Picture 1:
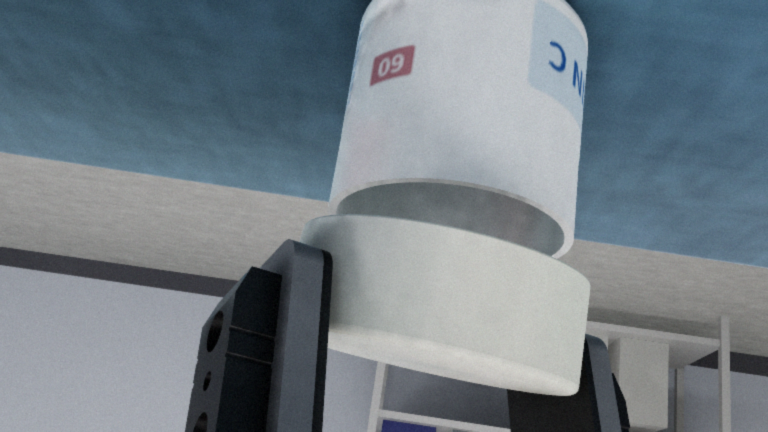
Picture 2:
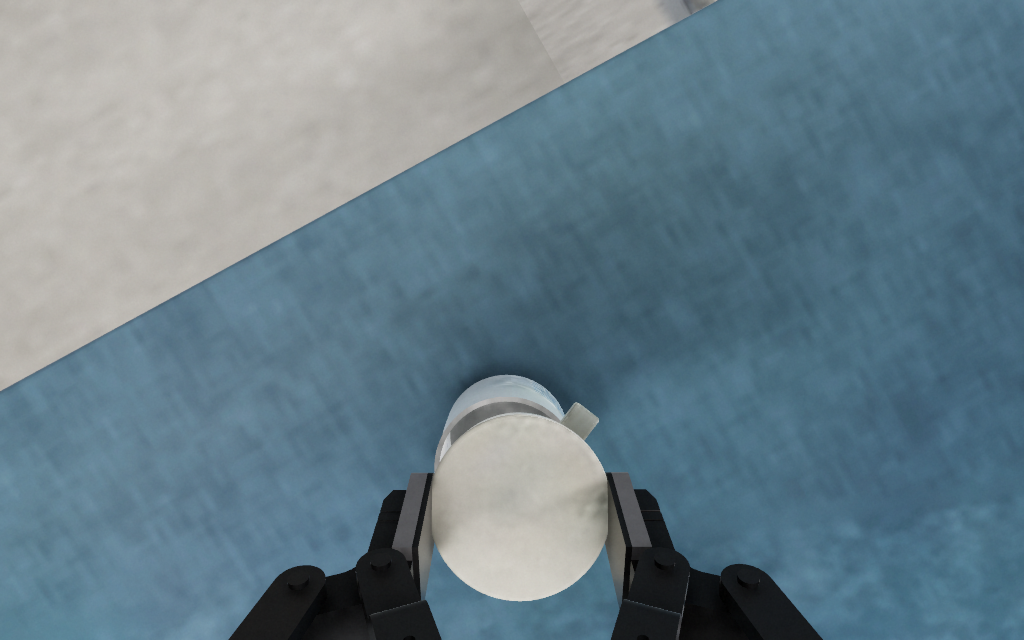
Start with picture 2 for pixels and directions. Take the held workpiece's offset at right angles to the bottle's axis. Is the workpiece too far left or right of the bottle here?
right

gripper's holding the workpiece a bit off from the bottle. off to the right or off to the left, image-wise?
to the right

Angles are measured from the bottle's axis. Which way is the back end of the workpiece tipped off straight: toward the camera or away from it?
The back end is tipped toward the camera.

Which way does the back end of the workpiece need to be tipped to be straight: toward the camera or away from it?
The back end needs to be tipped away from the camera.

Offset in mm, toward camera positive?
-6.4 mm

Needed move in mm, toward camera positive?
6.4 mm

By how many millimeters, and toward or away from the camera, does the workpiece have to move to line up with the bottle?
6.4 mm toward the camera.
